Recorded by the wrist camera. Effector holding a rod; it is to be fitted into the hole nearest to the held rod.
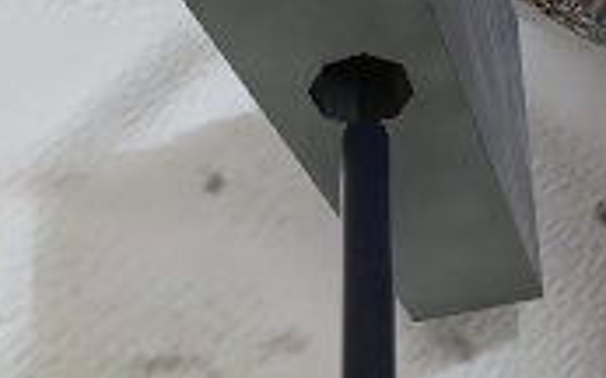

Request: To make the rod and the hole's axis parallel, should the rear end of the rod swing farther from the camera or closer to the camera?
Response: farther
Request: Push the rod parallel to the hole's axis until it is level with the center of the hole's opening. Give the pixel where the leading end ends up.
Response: (364,95)
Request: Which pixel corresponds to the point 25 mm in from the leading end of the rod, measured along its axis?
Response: (368,317)
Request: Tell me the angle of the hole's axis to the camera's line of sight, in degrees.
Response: 50°
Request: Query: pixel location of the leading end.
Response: (365,138)
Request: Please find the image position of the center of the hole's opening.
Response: (361,92)
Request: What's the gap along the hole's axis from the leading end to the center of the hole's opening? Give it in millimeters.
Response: 6 mm
